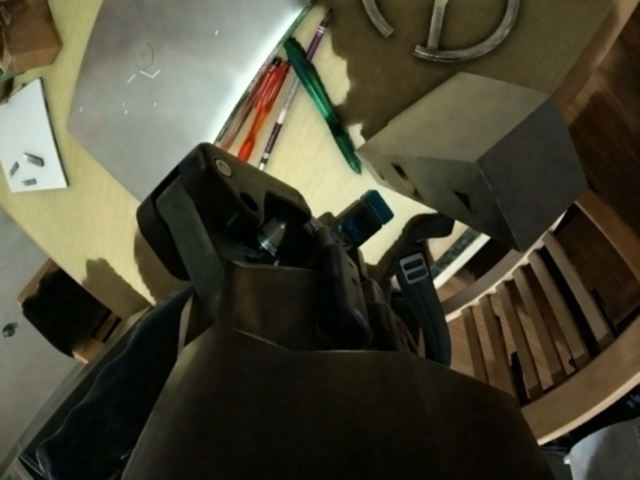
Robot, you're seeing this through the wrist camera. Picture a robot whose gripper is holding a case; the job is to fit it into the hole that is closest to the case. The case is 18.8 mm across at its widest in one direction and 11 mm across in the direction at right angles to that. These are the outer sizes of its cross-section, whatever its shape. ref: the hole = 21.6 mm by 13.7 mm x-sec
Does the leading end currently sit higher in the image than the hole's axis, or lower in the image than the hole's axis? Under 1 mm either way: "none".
none
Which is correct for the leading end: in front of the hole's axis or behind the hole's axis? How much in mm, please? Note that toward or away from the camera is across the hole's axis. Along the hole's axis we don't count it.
Hard to tell from this view: somewhere between 4.0 mm in front and 8.0 mm behind. A closer look or another angle would help.
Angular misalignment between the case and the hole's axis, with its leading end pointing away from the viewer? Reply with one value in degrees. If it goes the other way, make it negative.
9
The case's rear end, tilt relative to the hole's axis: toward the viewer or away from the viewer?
Toward
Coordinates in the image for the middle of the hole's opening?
[407, 181]
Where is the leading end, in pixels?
[383, 201]
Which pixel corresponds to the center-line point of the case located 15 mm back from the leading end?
[362, 219]
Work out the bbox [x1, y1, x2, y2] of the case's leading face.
[369, 188, 396, 216]
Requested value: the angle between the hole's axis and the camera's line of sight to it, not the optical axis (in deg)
78
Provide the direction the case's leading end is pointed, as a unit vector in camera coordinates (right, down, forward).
[0.77, -0.64, 0.04]
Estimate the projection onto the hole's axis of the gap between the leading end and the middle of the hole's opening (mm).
17.7
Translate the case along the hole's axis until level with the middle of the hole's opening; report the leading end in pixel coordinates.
[407, 182]
